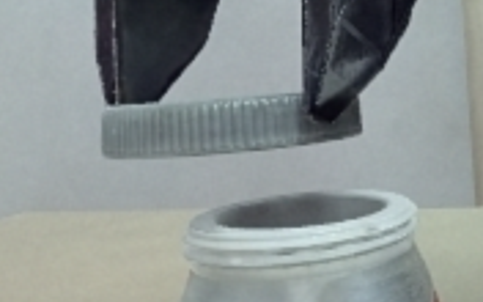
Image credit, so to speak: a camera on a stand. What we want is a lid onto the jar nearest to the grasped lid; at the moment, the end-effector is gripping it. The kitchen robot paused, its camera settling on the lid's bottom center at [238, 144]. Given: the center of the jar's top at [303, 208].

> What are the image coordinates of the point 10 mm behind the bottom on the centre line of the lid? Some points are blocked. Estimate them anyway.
[235, 95]
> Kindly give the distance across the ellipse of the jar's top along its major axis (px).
228
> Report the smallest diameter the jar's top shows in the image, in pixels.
40
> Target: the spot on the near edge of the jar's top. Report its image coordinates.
[310, 231]
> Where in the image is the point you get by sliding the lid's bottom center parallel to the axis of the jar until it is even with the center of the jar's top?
[241, 210]
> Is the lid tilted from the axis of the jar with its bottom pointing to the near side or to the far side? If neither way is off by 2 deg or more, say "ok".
ok
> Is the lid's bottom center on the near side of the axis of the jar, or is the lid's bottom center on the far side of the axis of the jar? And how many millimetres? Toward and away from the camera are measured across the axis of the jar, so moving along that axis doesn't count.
Unclear from this view: probably between 4 mm to the far side and 17 mm to the far side. A closer look or another angle would help.
